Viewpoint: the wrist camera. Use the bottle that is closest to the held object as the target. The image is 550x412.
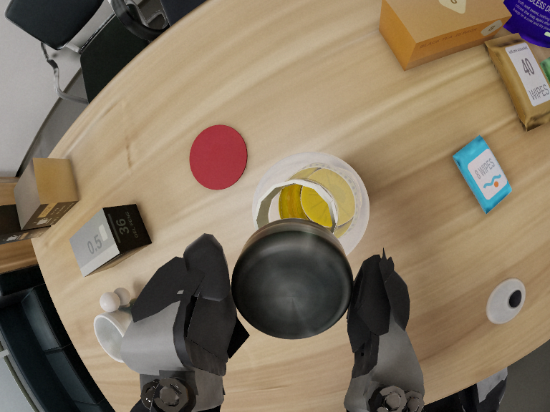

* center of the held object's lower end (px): [292, 269]
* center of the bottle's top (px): [293, 222]
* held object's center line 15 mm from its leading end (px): [292, 289]
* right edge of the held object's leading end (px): [346, 268]
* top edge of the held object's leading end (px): [293, 217]
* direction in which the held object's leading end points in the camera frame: [0.07, -0.22, 0.97]
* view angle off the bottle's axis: 15°

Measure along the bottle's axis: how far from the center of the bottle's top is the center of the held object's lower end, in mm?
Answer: Unclear when looking along the axis: about 4 to 17 mm. A side view would settle it.
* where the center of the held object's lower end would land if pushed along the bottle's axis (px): [299, 260]
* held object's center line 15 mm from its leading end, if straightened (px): [283, 283]

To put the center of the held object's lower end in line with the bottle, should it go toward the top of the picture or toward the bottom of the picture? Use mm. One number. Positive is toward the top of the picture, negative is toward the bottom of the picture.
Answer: 16.4

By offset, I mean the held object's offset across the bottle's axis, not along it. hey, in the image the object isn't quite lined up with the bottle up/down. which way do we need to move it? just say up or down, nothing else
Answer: up

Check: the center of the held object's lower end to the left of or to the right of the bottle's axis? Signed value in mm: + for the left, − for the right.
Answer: -3.0

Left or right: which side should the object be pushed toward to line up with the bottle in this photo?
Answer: left

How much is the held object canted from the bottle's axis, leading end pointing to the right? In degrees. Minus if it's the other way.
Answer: -12

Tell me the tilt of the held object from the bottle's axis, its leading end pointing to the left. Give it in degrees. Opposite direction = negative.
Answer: 12

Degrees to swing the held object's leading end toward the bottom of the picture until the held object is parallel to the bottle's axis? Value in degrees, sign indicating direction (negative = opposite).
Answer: 8

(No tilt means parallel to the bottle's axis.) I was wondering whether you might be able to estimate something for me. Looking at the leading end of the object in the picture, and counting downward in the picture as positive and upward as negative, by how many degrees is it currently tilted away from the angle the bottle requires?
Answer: -8°
